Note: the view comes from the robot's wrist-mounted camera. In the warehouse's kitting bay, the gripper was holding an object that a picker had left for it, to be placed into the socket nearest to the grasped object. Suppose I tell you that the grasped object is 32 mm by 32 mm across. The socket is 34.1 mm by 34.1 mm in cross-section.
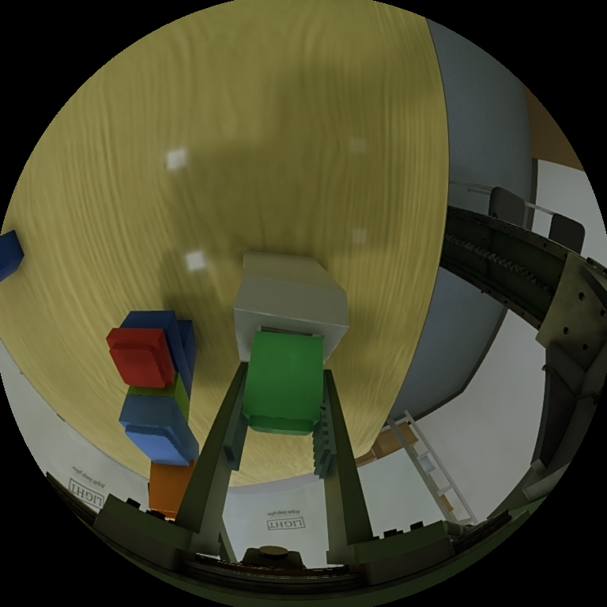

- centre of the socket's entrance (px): (286,346)
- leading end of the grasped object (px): (287,349)
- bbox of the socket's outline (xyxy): [256, 324, 325, 362]
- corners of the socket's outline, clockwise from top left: (256,324), (325,335), (310,362), (256,354)
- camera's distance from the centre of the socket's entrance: 11.8 cm
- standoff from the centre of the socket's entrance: 3.3 mm
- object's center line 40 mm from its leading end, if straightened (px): (280,425)
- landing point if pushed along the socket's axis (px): (288,344)

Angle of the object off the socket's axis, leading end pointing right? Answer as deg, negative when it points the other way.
-1

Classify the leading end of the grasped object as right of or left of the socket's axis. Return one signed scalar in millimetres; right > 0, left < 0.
+0.8

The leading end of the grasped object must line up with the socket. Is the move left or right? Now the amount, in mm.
left, 0.8 mm

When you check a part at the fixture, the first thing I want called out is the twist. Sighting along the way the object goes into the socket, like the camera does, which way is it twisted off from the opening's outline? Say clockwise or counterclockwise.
counterclockwise

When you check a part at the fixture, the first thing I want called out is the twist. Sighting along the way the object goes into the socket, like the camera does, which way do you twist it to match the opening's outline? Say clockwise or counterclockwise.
clockwise
